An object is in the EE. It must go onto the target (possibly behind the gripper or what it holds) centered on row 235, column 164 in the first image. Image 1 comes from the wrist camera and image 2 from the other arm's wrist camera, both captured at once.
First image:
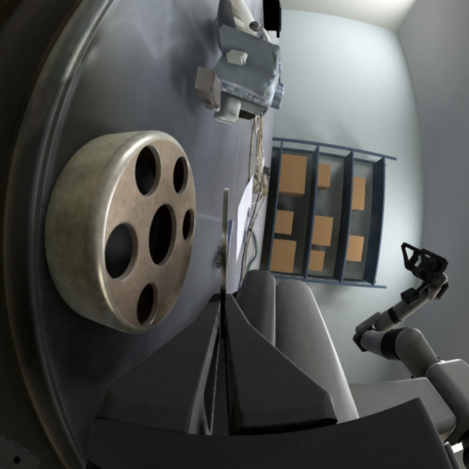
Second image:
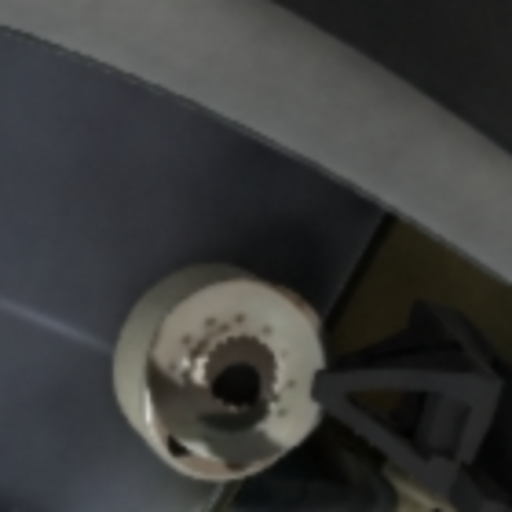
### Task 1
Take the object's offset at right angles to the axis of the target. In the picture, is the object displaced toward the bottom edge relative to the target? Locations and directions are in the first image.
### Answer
Yes

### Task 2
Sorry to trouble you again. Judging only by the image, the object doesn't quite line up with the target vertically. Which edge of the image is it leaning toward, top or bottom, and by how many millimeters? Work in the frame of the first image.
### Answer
Bottom, 11.6 mm

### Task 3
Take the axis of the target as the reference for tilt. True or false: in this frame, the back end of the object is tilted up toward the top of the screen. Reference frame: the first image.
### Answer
True

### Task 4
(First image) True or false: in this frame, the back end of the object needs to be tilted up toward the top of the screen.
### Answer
False

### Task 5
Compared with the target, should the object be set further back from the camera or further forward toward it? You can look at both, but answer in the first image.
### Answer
Further forward

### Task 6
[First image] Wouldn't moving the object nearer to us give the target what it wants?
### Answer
Yes

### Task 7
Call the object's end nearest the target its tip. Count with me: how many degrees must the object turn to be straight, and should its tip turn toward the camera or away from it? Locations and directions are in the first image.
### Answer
9.6 degrees, away from the camera.
